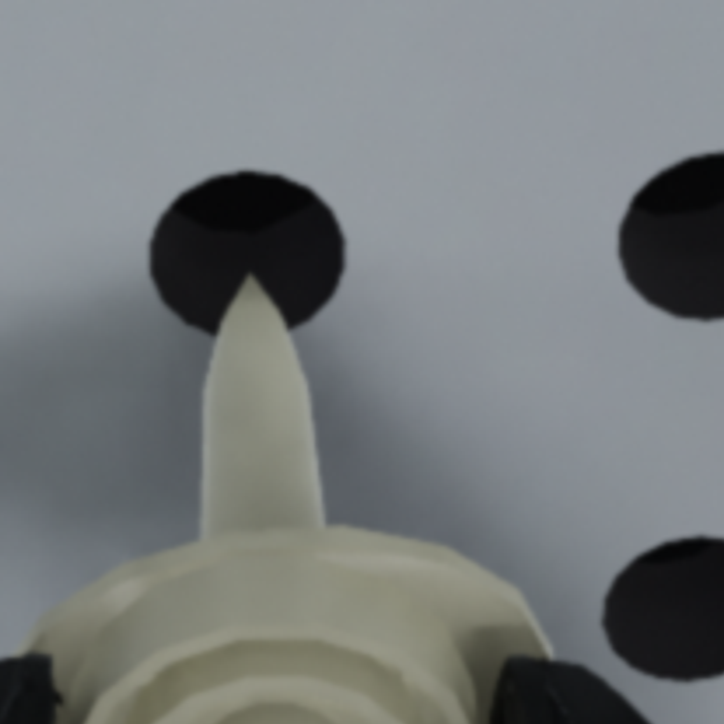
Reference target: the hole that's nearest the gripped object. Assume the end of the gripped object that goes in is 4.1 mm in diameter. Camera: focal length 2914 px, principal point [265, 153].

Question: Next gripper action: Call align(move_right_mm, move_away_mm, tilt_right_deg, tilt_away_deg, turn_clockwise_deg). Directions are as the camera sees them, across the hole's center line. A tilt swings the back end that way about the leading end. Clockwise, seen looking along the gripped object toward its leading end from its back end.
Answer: align(-0.1, -0.2, 1, -1, 0)
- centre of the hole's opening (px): [247, 256]
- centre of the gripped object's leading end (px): [250, 272]
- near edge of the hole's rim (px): [240, 170]
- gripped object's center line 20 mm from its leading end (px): [261, 510]
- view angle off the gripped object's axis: 33°
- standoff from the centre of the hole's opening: 1.2 mm
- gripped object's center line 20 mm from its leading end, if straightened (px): [266, 502]
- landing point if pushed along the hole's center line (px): [249, 260]
